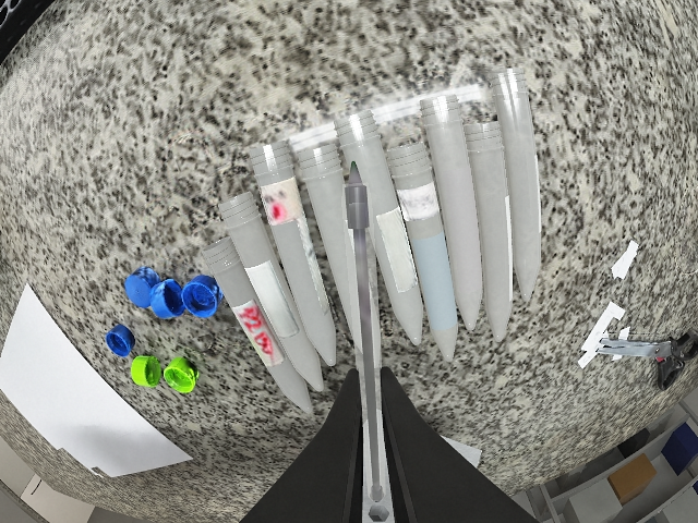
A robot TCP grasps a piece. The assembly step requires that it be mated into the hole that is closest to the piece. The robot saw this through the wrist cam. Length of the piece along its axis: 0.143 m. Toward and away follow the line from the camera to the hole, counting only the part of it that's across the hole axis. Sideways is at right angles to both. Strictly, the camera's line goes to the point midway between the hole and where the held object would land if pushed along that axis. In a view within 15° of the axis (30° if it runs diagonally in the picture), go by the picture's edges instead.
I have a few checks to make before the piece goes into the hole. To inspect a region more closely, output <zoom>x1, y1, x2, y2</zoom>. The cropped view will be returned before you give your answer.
<zoom>320, 413, 430, 523</zoom>
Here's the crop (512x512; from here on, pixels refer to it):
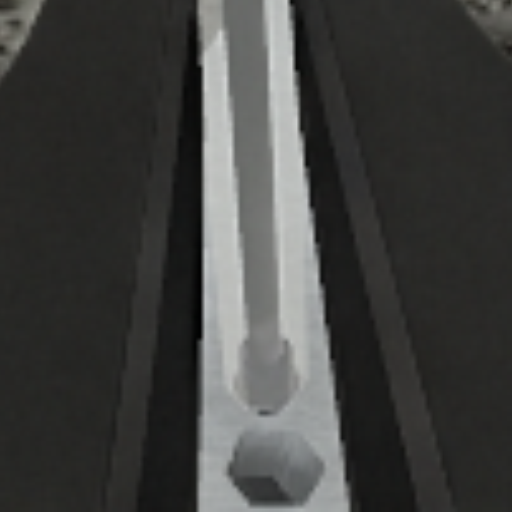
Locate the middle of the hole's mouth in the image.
(273, 467)
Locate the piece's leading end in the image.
(267, 391)
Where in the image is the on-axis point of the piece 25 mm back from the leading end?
(259, 256)
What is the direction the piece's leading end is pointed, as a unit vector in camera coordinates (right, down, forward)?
[0.08, 0.96, 0.27]
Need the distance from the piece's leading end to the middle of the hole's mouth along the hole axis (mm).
13.9
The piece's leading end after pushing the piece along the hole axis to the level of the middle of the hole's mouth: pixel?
(244, 443)
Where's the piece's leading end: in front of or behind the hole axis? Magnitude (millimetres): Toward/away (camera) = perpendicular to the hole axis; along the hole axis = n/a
1.6 mm behind
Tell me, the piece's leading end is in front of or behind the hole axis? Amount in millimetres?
1.6 mm behind
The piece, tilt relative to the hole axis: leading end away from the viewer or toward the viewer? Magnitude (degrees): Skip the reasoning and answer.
1 degree toward
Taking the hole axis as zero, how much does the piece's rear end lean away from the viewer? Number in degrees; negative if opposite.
1
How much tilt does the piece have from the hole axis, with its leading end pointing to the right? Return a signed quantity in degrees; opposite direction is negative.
13
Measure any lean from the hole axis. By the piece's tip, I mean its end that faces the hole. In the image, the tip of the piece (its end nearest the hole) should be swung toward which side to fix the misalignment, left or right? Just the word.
left
